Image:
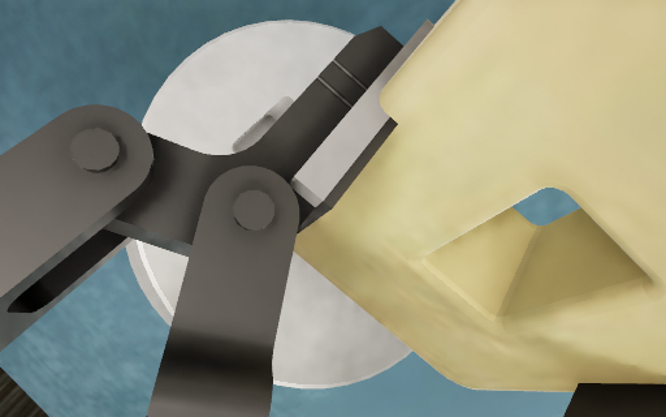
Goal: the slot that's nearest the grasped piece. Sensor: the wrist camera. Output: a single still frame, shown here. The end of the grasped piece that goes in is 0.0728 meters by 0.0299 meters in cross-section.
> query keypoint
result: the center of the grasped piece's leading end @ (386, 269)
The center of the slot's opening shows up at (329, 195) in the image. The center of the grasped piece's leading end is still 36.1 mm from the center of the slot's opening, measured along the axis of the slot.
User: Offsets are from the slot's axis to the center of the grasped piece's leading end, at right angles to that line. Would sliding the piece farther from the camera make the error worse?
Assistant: No

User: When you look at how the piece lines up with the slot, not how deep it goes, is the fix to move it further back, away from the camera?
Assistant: Yes

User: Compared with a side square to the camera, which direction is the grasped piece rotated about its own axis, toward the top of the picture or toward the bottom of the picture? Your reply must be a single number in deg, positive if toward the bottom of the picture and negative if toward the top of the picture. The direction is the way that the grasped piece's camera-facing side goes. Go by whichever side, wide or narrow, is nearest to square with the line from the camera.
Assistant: 32.7

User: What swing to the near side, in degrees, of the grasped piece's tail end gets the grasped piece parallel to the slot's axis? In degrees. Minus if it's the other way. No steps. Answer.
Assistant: -1.0

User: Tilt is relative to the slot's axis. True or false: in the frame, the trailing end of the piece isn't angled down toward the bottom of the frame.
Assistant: True

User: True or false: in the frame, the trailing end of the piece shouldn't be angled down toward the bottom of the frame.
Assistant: False

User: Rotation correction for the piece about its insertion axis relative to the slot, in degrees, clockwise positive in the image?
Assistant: +2.9

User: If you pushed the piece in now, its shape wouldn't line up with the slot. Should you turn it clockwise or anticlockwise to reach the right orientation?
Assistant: Turn it clockwise.

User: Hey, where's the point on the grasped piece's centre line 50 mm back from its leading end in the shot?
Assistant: (509, 223)

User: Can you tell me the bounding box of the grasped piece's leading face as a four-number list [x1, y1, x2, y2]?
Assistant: [273, 164, 483, 380]

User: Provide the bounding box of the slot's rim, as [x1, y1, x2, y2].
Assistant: [228, 93, 414, 295]

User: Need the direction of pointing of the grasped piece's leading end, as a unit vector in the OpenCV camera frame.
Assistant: [-0.39, 0.30, 0.87]

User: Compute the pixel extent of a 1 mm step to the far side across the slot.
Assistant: 2.4

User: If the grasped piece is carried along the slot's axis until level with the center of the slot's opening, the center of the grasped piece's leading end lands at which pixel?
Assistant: (331, 273)

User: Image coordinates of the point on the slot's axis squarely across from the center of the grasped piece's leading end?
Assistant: (382, 174)
